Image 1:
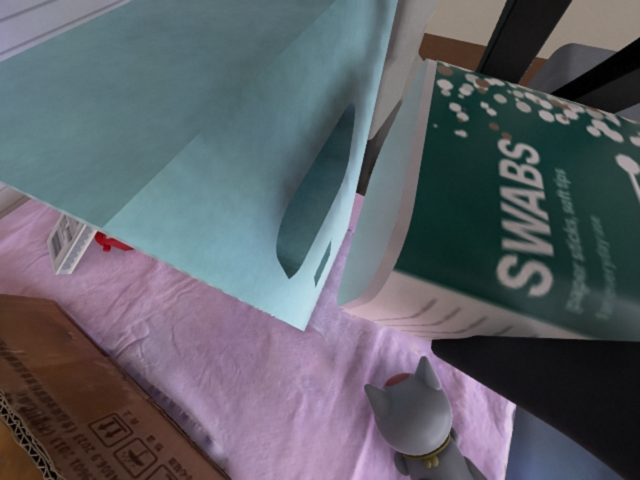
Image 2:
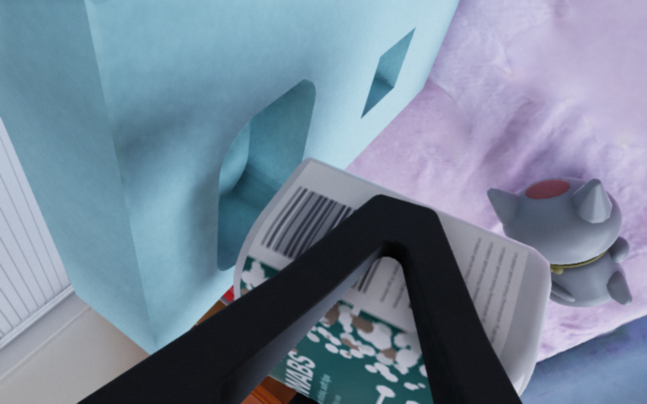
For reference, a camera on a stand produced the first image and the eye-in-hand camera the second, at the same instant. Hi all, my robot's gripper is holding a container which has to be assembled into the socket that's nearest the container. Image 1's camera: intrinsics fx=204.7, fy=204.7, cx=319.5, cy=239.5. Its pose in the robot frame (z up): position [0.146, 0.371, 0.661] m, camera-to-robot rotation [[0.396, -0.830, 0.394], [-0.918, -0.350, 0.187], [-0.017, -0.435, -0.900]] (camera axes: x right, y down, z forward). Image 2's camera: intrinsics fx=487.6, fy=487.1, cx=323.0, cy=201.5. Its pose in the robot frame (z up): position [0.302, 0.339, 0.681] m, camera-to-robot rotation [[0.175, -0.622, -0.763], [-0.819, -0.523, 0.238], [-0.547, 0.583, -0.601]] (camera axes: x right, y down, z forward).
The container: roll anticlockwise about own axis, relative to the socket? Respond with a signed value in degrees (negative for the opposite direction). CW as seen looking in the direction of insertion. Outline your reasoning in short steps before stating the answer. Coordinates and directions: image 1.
Across its leading end, its midline runs from (346, 303) to (395, 116)
Matched to the socket, that would run from (347, 303) to (395, 118)
So it's rolled about 1° anticlockwise
So: 1
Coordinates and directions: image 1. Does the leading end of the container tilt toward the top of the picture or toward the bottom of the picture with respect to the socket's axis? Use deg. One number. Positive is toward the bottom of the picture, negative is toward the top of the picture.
0
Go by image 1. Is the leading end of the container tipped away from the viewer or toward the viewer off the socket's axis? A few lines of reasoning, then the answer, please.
If it were straight, the container would be seen about 89° from end-on
It's seen about 98° from end-on
Its back end leans 98 - 89 = 9° away from the viewer, so its leading end points toward the viewer
So: Toward
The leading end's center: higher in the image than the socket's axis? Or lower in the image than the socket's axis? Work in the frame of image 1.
Higher
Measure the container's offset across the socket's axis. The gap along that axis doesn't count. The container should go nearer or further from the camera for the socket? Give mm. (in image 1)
Further, 16.9 mm.
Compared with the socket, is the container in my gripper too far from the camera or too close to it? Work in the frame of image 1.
It's too close to the camera.
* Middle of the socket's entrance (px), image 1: (323, 193)
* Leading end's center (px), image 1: (376, 189)
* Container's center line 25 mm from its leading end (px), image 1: (466, 218)
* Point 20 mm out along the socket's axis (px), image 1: (375, 210)
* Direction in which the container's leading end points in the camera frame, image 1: [-0.94, -0.33, 0.03]
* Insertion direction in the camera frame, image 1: [-0.92, -0.35, 0.19]
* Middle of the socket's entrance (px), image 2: (265, 183)
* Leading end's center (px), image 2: (277, 265)
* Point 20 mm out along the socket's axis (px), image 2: (320, 219)
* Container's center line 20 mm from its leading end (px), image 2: (342, 296)
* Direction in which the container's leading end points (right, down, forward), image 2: [-0.89, -0.39, 0.23]
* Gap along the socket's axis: 18.2 mm
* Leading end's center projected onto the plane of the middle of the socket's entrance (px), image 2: (226, 230)
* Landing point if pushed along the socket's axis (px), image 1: (315, 169)
